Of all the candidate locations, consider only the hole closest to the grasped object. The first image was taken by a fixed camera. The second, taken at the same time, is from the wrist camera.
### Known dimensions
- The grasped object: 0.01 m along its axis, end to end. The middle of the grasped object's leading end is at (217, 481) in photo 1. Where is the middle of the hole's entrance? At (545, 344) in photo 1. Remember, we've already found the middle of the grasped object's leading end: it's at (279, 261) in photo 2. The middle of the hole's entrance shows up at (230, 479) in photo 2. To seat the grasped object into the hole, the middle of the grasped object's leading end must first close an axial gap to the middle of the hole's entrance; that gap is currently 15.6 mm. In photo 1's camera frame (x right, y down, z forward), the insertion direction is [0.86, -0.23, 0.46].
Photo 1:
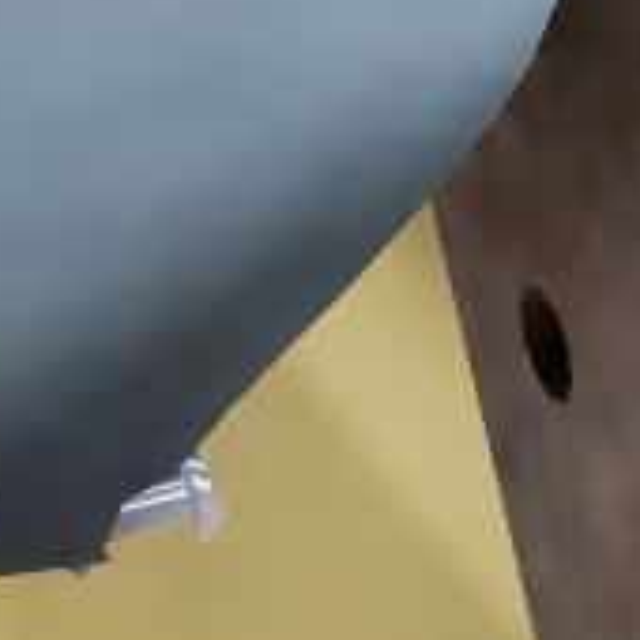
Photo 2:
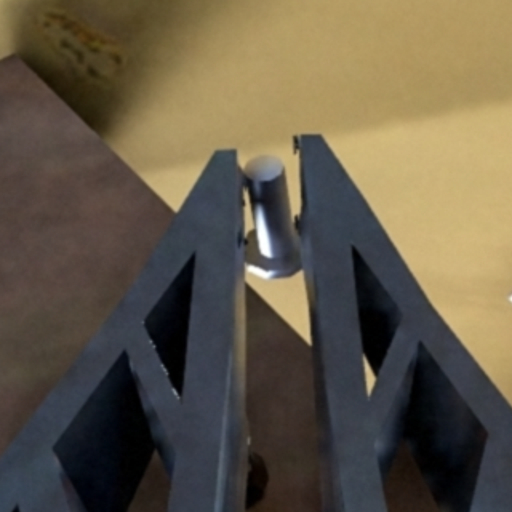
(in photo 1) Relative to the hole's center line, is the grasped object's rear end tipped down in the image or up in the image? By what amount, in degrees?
Up, 1 degree

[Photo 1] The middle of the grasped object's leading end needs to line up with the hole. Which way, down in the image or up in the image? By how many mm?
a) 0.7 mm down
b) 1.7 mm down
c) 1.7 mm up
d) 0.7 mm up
c

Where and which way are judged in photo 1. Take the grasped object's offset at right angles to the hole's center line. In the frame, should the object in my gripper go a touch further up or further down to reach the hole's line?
up

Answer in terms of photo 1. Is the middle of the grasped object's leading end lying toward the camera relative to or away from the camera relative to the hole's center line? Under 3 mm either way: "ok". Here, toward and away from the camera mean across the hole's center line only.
Away

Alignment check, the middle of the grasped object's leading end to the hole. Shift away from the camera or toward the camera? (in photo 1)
Toward
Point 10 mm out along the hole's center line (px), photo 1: (360, 401)
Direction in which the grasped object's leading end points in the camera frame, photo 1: [0.86, -0.21, 0.46]
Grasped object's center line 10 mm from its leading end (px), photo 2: (263, 161)
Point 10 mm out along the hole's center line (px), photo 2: (208, 407)
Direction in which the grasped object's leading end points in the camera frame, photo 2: [0.11, 0.72, 0.68]
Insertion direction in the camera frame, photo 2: [0.12, 0.73, 0.67]
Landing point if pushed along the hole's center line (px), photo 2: (302, 384)
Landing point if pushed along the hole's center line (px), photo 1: (494, 394)
